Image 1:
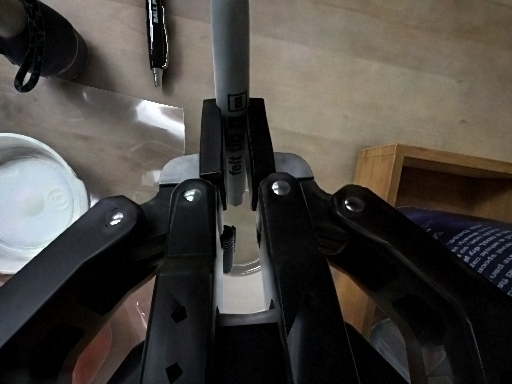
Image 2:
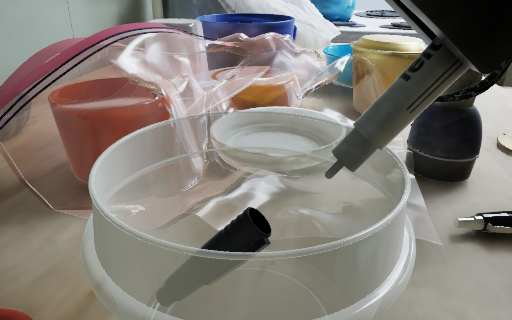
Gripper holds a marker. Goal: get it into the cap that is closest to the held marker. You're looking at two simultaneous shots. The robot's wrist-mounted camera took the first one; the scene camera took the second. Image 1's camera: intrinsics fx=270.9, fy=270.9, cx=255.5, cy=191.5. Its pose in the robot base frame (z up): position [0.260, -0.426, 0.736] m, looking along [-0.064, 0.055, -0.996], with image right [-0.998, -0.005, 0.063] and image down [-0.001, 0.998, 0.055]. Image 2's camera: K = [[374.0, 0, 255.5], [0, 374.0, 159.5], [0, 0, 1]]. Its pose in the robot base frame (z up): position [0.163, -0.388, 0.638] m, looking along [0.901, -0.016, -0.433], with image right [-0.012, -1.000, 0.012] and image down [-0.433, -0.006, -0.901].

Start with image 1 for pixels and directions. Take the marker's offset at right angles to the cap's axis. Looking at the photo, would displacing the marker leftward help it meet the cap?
Yes
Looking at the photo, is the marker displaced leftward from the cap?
No
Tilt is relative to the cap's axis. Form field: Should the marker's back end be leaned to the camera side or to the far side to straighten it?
The back end should be leaned 7° to the far side.
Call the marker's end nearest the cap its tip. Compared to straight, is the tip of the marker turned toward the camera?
No
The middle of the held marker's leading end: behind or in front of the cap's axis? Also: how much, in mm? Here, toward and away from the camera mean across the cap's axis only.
2 mm in front
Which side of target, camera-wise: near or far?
Near.
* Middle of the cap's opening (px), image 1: (224, 232)
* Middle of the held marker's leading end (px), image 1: (235, 205)
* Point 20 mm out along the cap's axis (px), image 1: (222, 213)
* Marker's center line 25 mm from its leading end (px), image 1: (235, 177)
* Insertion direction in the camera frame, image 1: [-0.05, 0.67, 0.74]
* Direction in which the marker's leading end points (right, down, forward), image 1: [-0.04, 0.58, 0.81]
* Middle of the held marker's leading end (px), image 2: (325, 177)
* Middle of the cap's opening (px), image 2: (259, 220)
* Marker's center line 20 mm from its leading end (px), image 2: (375, 129)
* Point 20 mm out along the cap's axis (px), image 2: (304, 185)
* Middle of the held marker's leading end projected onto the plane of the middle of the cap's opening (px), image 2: (257, 232)
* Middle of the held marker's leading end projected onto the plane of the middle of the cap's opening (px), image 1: (236, 234)
